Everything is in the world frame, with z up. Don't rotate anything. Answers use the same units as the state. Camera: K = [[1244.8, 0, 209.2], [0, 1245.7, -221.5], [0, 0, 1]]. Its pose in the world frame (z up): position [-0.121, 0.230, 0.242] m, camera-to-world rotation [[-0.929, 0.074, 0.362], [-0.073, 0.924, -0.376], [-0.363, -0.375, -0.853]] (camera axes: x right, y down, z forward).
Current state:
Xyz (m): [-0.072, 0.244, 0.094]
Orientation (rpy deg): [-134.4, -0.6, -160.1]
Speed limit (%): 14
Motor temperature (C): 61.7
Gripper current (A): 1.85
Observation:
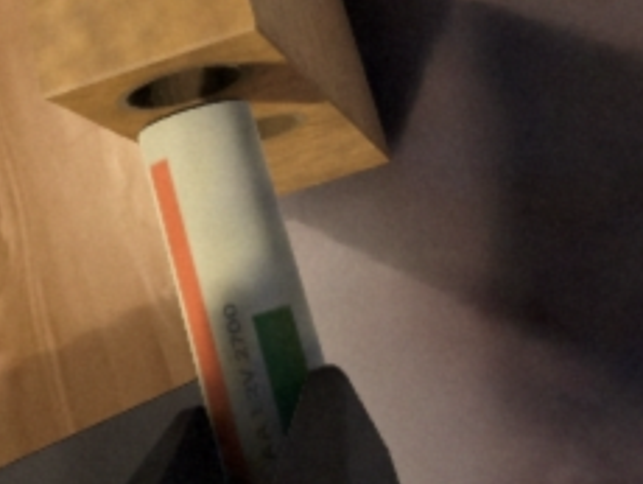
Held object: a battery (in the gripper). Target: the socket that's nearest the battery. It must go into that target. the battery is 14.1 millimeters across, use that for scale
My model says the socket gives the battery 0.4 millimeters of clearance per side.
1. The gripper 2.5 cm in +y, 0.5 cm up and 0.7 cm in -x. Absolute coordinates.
[-0.079, 0.269, 0.099]
